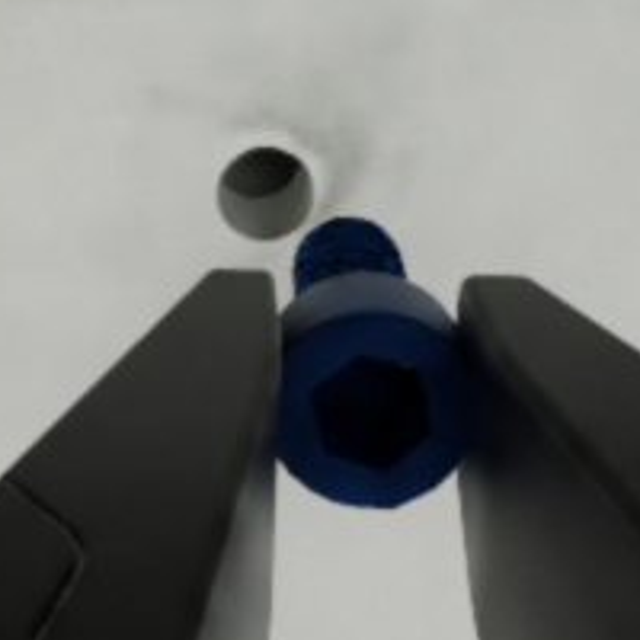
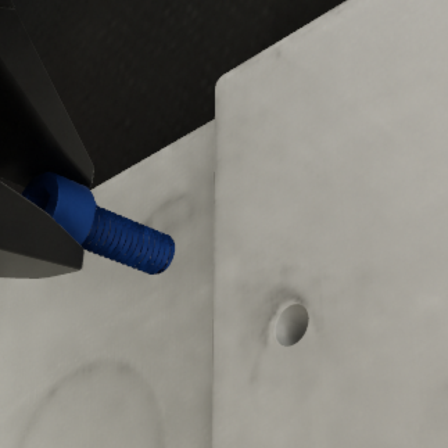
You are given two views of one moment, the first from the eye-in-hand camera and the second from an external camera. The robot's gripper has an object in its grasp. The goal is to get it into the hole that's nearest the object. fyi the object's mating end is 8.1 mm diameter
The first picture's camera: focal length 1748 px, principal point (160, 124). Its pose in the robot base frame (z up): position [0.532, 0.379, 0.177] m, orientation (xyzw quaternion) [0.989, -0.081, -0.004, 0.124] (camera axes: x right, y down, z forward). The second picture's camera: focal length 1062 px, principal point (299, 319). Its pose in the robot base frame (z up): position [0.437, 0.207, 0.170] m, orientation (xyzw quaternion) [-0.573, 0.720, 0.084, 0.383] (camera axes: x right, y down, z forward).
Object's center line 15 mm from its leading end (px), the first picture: (358, 336)
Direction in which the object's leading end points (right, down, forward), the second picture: [0.66, 0.26, 0.70]
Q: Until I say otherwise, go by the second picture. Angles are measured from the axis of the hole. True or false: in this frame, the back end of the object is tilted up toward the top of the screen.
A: False
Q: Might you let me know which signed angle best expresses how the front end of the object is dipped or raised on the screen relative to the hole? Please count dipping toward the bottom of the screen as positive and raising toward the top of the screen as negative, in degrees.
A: -4°
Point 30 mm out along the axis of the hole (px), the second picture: (185, 274)
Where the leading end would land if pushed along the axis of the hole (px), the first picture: (305, 151)
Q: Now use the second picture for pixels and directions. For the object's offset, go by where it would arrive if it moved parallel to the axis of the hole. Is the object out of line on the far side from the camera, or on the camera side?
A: On the far side from the camera, 5.4 mm.
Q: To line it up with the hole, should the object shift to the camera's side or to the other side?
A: the camera's side
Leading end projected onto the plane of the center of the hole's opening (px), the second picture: (277, 312)
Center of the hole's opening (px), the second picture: (291, 324)
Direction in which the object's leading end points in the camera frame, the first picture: [0.05, -0.23, 0.97]
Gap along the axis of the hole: 33.2 mm
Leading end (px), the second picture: (160, 255)
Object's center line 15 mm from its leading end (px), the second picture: (96, 230)
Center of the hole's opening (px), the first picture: (265, 194)
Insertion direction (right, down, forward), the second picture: [0.65, 0.32, 0.69]
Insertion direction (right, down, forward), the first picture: [-0.01, -0.25, 0.97]
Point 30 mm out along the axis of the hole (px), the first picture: (293, 305)
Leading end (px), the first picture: (346, 267)
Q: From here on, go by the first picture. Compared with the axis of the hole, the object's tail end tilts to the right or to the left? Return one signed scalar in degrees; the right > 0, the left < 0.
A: -3
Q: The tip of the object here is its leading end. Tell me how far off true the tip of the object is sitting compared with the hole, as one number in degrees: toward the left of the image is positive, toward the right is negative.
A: -3°
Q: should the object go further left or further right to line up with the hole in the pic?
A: further left
